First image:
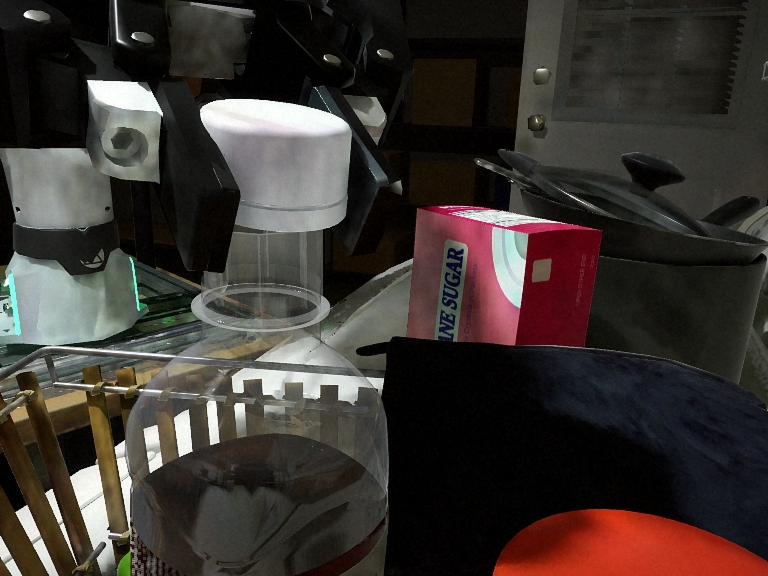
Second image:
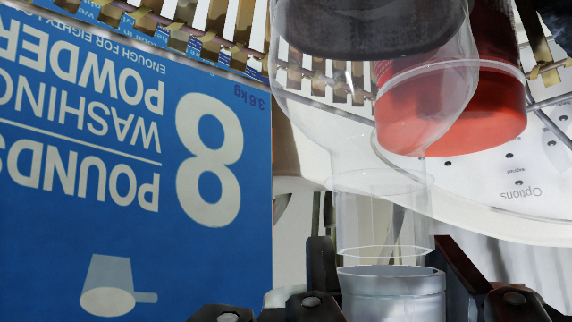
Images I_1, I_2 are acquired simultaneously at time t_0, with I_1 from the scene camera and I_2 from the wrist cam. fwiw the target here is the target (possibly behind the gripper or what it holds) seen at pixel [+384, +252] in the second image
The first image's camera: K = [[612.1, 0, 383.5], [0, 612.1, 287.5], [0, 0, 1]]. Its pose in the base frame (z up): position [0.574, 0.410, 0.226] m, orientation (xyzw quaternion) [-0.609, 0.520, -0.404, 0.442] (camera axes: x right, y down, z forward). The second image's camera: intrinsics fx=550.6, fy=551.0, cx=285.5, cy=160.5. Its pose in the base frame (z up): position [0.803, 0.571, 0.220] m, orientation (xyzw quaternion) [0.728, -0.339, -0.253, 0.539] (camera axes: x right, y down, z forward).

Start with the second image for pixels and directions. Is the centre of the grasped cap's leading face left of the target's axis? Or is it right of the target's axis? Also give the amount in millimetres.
0.5 mm right

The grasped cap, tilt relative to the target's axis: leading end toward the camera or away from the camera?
Toward

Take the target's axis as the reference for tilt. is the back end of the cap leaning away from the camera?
yes

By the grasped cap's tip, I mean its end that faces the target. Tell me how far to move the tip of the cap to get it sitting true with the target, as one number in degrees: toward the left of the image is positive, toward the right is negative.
2°

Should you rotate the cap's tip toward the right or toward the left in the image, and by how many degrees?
Toward the left, 2°

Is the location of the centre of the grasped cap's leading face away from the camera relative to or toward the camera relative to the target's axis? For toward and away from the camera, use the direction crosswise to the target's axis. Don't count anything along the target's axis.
Away
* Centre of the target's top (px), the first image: (262, 223)
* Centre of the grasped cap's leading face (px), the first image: (272, 205)
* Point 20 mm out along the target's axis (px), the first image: (260, 130)
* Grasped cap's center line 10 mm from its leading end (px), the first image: (275, 160)
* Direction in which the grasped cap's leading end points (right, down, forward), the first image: [-0.15, 0.89, 0.44]
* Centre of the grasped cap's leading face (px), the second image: (386, 270)
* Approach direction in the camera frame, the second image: [0.00, -0.96, 0.29]
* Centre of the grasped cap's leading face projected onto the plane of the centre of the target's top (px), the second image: (386, 253)
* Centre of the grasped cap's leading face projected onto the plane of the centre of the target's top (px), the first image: (273, 225)
